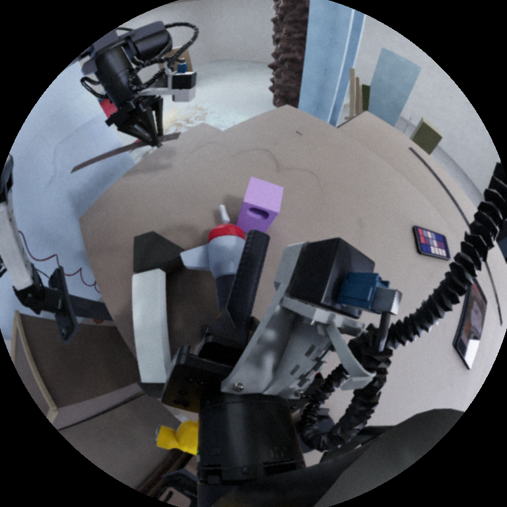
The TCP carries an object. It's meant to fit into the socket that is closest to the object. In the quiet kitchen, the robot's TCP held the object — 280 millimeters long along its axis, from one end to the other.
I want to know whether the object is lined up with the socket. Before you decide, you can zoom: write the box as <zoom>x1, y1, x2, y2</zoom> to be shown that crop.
<zoom>210, 190, 350, 330</zoom>
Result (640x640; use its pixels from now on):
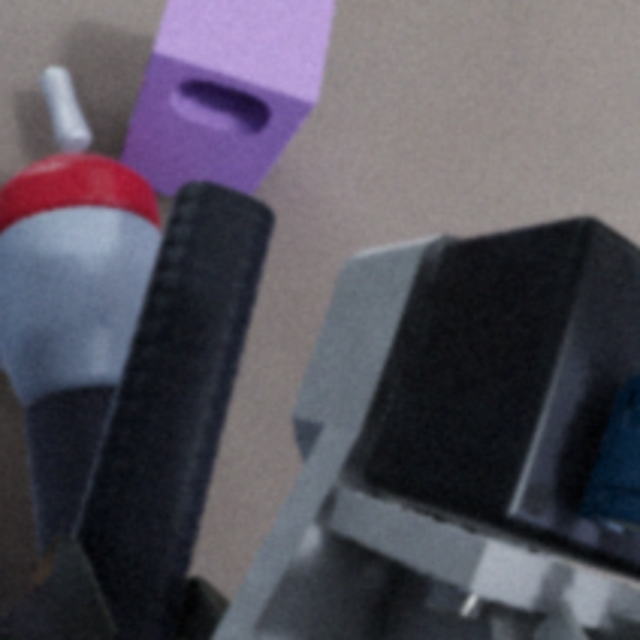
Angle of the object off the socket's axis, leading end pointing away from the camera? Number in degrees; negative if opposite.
10
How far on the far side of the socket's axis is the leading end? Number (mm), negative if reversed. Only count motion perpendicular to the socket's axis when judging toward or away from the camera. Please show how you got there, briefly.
Leading end at (224, 206), socket at (220, 108)
Gap along the axis ≈ 36.8 mm
Pushed straight in, it lands at (249, 100)
Its miss has a component of 14.5 px toward the camera
Scale that way ≈ 1.75 px/mm
Offset = 14.5 / 1.75 = 8.3 mm
Final answer: -8.3
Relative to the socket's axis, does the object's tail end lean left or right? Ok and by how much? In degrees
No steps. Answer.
2° left
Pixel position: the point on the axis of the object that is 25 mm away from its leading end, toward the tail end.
(204, 280)
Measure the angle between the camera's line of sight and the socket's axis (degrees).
58
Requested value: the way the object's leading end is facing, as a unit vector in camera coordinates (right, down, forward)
[0.23, -0.84, 0.49]
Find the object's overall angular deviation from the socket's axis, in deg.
10
